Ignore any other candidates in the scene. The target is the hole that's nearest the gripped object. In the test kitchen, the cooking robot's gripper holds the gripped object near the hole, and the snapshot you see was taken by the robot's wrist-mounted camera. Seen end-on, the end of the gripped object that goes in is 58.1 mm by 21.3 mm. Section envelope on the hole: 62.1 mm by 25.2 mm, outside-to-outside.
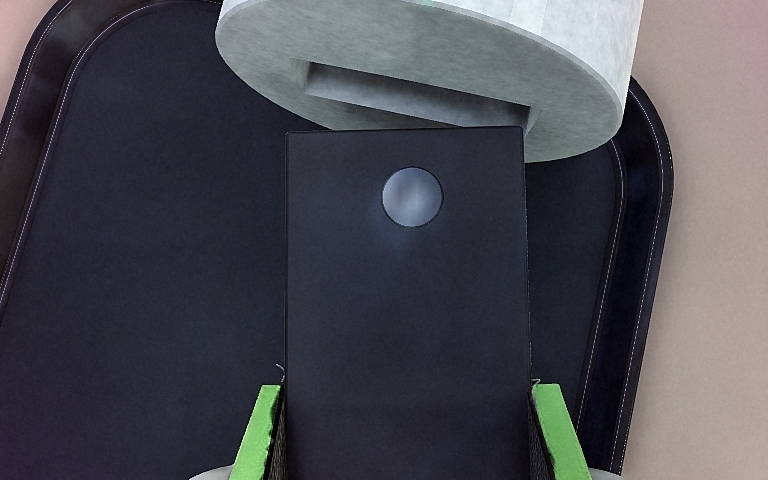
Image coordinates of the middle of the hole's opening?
(413, 100)
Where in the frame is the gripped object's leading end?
(403, 138)
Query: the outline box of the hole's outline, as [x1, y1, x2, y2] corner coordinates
[287, 55, 544, 139]
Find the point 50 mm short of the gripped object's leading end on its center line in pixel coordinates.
(407, 333)
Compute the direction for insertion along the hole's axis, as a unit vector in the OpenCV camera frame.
[0.22, -0.97, 0.12]
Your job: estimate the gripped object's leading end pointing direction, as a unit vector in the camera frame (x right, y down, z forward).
[-0.02, -0.99, 0.10]
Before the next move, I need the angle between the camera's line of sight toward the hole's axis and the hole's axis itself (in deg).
70°
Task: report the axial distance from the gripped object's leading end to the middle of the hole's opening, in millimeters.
9.5 mm
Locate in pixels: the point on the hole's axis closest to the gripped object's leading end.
(405, 135)
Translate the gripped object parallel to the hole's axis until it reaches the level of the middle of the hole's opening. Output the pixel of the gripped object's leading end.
(411, 103)
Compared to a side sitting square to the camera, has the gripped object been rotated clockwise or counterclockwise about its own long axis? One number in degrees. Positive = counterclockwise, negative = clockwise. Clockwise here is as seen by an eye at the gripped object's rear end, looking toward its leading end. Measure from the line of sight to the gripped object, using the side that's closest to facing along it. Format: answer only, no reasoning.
1
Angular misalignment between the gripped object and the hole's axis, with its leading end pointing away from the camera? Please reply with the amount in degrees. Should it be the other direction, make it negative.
-1
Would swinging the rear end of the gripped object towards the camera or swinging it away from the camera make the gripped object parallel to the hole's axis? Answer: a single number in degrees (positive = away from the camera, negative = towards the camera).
-1
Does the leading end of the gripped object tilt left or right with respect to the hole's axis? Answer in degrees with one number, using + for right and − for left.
-13
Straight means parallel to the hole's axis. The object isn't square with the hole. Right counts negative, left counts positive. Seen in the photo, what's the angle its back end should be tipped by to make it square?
13°
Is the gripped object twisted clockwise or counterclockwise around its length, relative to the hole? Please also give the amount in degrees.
Counterclockwise, 1°
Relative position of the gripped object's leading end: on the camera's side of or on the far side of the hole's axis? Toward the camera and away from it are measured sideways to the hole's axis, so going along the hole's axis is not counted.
Far side
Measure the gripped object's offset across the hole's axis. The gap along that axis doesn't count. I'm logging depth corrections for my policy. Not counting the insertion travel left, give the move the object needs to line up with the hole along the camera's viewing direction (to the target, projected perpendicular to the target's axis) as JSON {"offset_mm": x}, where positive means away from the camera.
{"offset_mm": -2.6}
